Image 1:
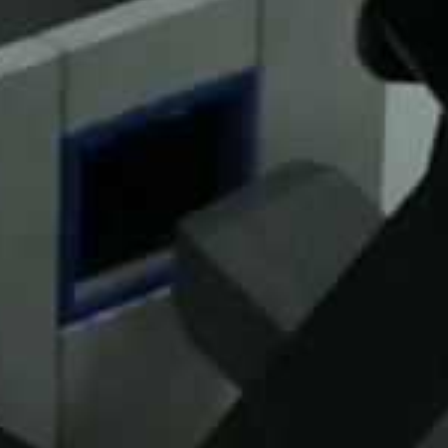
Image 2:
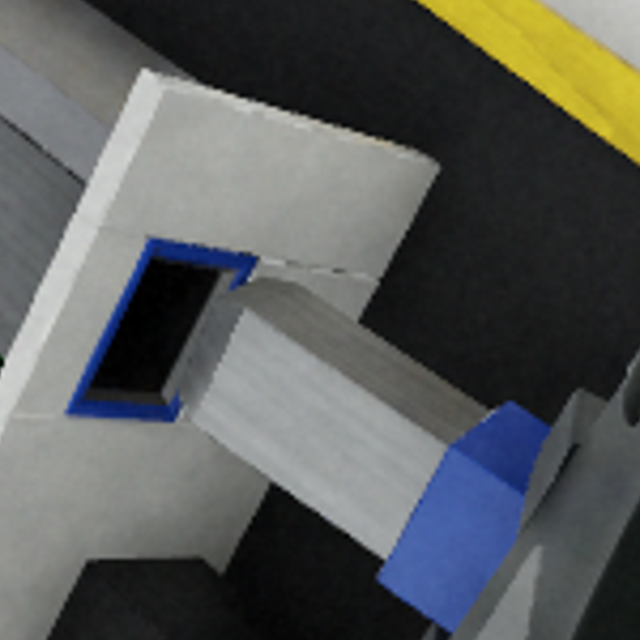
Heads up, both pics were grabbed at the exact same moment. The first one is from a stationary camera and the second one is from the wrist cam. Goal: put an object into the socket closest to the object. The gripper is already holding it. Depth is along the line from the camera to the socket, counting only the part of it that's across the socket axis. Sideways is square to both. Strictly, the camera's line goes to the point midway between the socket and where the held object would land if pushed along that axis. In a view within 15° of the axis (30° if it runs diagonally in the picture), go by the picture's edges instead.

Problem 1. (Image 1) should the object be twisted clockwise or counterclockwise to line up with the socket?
clockwise
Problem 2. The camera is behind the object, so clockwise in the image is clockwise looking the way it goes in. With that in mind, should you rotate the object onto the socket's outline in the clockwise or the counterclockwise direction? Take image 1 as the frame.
Rotate it in the clockwise direction.
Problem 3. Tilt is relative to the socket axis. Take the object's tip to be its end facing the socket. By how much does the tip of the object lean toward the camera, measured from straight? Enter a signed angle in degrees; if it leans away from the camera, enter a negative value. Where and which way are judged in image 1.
9°
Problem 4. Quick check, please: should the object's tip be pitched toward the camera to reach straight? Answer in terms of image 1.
No
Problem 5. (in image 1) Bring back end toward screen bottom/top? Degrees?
Toward screen top, 15°
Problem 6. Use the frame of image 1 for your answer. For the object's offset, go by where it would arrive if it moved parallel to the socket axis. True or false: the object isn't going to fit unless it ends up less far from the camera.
True
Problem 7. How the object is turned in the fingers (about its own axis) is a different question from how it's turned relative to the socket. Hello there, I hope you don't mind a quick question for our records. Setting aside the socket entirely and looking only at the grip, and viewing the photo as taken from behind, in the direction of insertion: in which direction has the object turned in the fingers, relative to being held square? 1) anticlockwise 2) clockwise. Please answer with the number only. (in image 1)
1
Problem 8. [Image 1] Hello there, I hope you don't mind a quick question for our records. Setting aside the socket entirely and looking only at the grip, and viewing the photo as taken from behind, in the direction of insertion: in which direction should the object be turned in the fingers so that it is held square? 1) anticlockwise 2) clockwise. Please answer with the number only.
2
